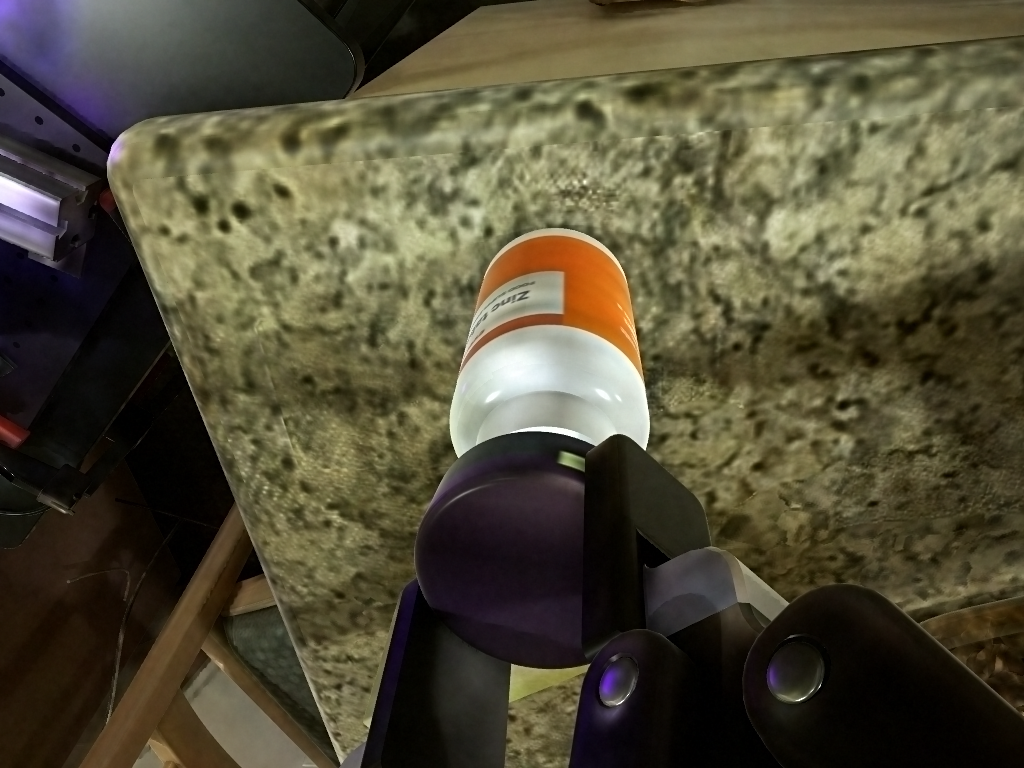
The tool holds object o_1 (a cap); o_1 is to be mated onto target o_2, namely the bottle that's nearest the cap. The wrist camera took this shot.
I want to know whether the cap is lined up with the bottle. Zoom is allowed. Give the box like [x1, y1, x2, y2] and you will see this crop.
[210, 200, 690, 680]
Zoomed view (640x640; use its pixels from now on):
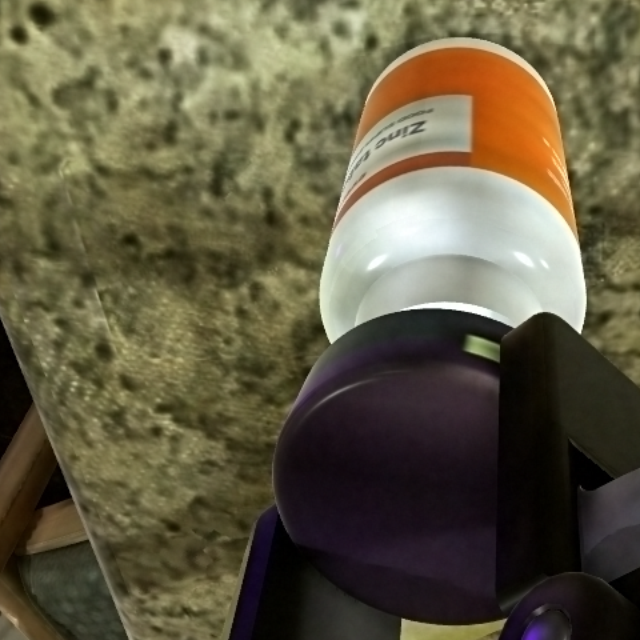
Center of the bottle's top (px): (447, 384)
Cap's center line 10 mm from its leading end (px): (432, 487)
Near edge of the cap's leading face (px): (452, 307)
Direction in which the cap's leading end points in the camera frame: [0.18, -0.42, 0.89]
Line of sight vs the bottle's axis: 41°

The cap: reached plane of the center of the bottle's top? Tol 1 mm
No
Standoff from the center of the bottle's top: 29.7 mm
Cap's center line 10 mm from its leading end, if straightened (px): (442, 496)
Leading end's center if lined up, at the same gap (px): (441, 523)
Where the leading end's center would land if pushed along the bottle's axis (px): (450, 305)

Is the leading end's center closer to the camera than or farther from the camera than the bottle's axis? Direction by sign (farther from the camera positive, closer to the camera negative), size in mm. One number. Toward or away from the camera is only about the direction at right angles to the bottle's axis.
-16.3

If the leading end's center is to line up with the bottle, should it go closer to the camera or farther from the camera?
Farther

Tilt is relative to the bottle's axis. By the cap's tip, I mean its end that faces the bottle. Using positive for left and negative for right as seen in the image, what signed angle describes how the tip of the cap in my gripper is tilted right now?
-7°

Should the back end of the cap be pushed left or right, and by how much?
Right, 7°

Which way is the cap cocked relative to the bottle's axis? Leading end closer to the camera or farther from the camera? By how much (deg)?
Farther, 7°

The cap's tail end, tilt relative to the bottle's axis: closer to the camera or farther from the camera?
Closer
